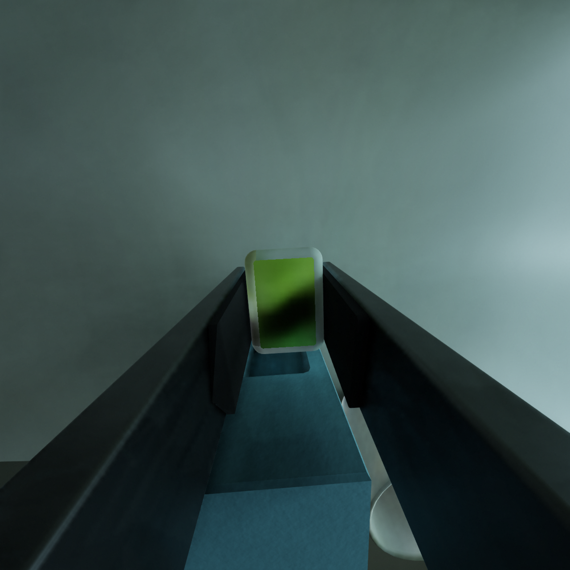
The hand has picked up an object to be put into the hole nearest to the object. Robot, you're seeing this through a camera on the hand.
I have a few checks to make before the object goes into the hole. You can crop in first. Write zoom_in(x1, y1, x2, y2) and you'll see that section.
zoom_in(190, 210, 430, 450)
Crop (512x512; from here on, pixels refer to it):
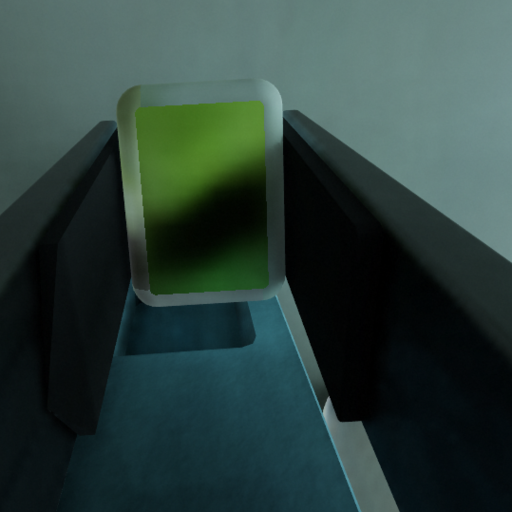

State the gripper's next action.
Move the object 8.4 mm to the left and 5.2 mm further from the camera. Then push it straight in.

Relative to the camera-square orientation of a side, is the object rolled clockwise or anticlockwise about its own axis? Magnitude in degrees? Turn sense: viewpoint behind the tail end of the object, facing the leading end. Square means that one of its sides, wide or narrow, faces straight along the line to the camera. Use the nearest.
0°

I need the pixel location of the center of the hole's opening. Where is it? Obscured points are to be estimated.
[177, 276]

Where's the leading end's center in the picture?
[206, 248]

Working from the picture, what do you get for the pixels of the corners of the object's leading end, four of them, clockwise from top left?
[162, 216], [244, 211], [281, 304], [139, 312]

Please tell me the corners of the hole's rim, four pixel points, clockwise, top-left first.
[130, 235], [229, 229], [258, 346], [85, 358]

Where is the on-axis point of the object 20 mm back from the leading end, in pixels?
[202, 175]

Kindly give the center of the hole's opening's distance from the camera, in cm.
12.0 cm

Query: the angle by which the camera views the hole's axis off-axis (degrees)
62

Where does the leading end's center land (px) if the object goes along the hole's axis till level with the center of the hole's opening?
[208, 282]

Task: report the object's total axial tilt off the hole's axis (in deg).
1
